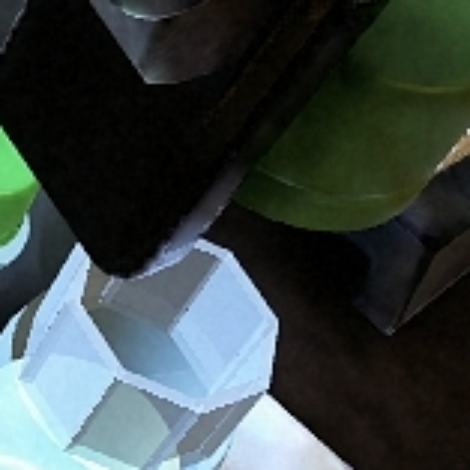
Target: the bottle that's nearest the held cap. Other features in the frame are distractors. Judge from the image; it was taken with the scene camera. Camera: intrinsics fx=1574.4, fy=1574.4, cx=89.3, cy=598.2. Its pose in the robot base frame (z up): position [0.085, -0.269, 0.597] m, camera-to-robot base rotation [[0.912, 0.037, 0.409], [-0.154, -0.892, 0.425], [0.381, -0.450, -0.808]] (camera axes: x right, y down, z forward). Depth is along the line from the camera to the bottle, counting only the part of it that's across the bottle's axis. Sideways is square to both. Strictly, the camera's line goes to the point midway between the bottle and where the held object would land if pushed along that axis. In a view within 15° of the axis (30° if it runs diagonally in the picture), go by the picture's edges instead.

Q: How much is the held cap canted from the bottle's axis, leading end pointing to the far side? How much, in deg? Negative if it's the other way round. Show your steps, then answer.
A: If it were straight, the held cap would be seen about 54° from end-on
It's seen about 51° from end-on
Its back end leans 54 - 51 = 3° to the near side, so its leading end points to the far side
=> 3
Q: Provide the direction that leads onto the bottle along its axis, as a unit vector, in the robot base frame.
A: [0.00, 0.00, -1.00]
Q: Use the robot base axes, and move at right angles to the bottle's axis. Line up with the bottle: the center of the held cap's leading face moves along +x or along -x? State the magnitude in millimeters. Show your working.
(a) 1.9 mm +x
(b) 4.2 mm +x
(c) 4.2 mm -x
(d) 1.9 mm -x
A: Move right ≈ 2.6 mm, along [0.80, -0.61, 0.00]
Move to the far side ≈ -6.5 mm, along [0.61, 0.80, 0.00]
x: 2.6 × 0.8 + -6.5 × 0.61 = -1.9 mm
=> d
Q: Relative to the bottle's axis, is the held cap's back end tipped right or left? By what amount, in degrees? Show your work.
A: Leading end at [285, 101]
10 mm back along its center line: [340, 13]
If it were straight, that would be at [345, 12]
The difference has a component of 3.7 px left
At about 12.63 px/mm, that's 3.7 / 12.63 = 0.3 mm
Its back end leans asin(0.3 / 10) = 2° that way, so its leading end points right
=> 2° left
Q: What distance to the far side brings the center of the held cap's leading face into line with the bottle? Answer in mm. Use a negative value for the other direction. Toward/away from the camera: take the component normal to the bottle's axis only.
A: -6.5
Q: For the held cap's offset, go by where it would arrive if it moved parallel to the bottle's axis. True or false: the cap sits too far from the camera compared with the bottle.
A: True
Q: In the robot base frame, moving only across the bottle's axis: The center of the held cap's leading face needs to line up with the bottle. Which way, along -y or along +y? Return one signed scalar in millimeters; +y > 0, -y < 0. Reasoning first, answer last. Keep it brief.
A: Move right ≈ 2.6 mm, along [0.80, -0.61, 0.00]
Move to the far side ≈ -6.5 mm, along [0.61, 0.80, 0.00]
y: 2.6 × -0.61 + -6.5 × 0.8 = -6.8 mm
=> -6.8
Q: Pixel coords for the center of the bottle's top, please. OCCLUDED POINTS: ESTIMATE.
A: [175, 311]
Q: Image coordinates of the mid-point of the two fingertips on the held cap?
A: [203, 139]
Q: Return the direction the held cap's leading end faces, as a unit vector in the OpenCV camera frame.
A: [-0.33, 0.43, 0.84]
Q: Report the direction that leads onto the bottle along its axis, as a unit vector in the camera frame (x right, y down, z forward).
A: [-0.38, 0.45, 0.81]
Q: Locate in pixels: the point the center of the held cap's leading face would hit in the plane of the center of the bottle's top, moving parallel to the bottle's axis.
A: [179, 255]
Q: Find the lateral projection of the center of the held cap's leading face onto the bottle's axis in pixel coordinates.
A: [282, 160]
